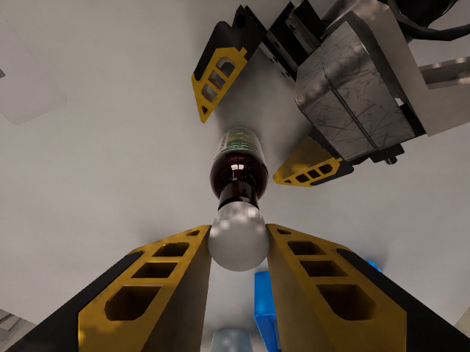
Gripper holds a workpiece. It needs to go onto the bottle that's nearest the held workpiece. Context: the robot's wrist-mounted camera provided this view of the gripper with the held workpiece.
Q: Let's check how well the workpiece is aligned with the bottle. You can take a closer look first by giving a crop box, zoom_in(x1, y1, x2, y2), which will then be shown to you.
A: zoom_in(170, 160, 300, 290)
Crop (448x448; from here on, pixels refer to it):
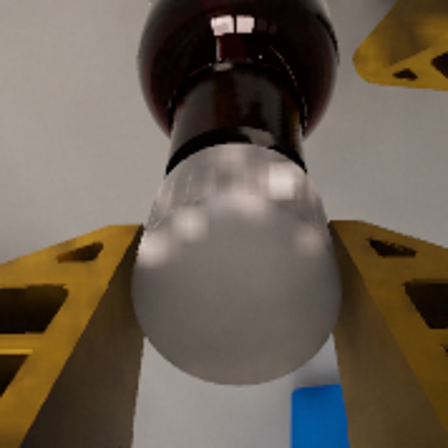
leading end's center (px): (237, 225)
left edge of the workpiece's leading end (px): (150, 223)
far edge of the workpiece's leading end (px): (236, 303)
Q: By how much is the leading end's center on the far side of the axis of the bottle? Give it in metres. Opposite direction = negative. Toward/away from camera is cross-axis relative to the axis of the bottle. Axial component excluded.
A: 0.003
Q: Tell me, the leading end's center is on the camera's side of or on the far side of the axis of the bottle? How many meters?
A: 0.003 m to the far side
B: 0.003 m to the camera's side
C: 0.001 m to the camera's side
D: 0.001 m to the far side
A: A
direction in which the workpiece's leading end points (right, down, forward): [0.04, -0.21, 0.98]
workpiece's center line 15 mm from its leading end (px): (236, 278)
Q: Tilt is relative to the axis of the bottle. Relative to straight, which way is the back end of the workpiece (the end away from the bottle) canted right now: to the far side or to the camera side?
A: Camera side
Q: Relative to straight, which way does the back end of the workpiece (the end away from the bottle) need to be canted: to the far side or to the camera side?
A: Far side
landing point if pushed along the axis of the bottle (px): (238, 195)
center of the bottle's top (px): (236, 184)
